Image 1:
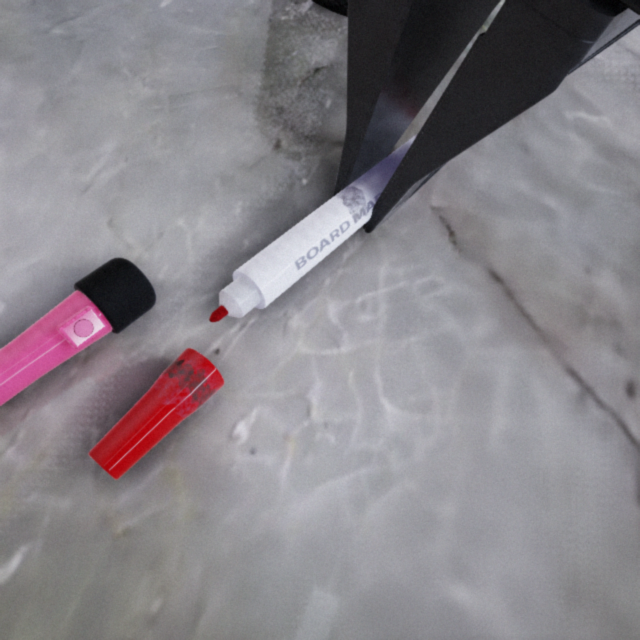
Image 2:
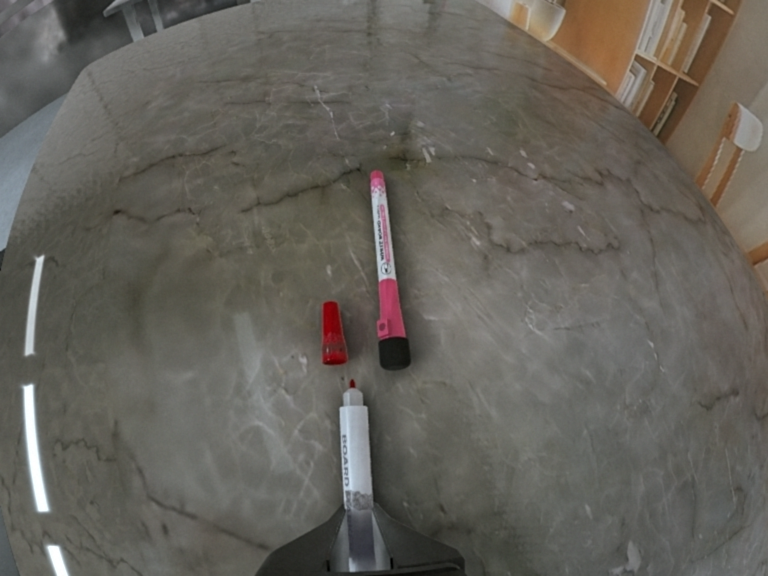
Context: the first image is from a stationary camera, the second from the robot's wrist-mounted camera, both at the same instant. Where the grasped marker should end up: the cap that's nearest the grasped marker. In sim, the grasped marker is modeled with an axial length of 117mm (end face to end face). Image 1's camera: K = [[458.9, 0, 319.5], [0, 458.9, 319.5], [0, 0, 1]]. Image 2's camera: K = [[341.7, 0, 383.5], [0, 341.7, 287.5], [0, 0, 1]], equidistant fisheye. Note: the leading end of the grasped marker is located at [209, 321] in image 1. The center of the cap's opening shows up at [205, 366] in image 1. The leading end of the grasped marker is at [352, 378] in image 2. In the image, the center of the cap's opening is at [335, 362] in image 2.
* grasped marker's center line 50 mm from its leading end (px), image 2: [357, 475]
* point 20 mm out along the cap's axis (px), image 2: [338, 399]
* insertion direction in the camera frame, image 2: [-0.13, -0.89, 0.43]
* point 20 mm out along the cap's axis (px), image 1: [254, 318]
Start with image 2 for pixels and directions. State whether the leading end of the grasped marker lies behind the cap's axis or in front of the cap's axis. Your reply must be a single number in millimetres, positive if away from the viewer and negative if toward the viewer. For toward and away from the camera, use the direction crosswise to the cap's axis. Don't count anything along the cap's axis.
-1.9
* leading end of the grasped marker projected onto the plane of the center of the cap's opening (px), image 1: [183, 345]
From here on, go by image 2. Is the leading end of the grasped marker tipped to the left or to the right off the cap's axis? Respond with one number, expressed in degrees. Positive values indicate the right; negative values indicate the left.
4
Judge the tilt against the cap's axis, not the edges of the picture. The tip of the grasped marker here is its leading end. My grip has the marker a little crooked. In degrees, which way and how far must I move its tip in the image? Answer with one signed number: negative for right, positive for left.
4°
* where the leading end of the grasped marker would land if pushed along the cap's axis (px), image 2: [350, 360]
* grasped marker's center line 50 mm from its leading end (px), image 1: [325, 229]
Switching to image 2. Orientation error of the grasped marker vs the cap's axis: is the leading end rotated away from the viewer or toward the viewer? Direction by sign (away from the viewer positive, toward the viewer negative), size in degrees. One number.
1
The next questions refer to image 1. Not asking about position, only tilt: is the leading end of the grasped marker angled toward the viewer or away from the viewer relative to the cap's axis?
away
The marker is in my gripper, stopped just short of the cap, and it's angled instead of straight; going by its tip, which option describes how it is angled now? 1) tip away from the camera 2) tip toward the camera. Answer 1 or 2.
1
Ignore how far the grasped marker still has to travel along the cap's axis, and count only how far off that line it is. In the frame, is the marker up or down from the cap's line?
It's up from the line in the frame.
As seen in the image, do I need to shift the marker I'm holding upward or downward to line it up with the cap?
downward
